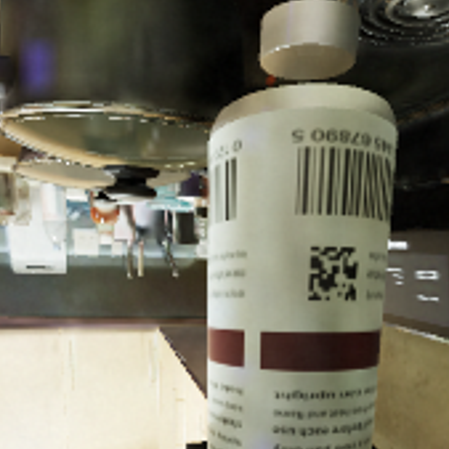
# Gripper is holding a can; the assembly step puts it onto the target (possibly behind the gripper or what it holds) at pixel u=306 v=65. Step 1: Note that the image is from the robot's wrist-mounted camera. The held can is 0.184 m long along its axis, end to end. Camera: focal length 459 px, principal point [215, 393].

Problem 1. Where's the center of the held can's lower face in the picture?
[301, 121]

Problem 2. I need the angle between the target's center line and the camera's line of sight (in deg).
72 degrees

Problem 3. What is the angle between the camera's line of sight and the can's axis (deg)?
71 degrees

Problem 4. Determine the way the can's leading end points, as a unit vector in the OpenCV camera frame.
[0.01, -0.98, -0.20]

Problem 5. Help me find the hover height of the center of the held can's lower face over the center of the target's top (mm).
13 mm

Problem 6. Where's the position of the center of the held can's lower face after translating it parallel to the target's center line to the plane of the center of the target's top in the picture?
[305, 68]

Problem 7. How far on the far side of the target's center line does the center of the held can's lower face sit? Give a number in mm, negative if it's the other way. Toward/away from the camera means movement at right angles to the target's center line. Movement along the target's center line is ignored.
3

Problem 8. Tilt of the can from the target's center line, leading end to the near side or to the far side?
far side

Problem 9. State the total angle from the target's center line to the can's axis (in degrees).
6 degrees
